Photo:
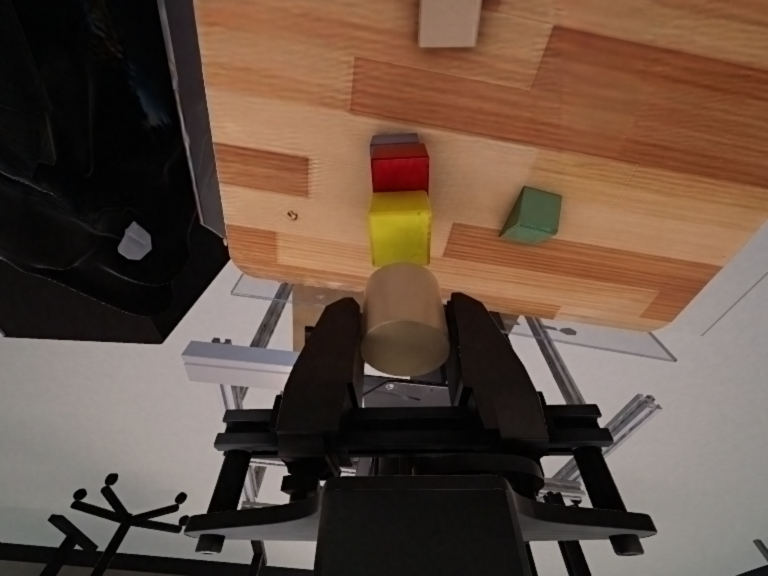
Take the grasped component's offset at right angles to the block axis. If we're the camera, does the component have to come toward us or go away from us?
toward us
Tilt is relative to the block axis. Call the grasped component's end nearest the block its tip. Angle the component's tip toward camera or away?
away
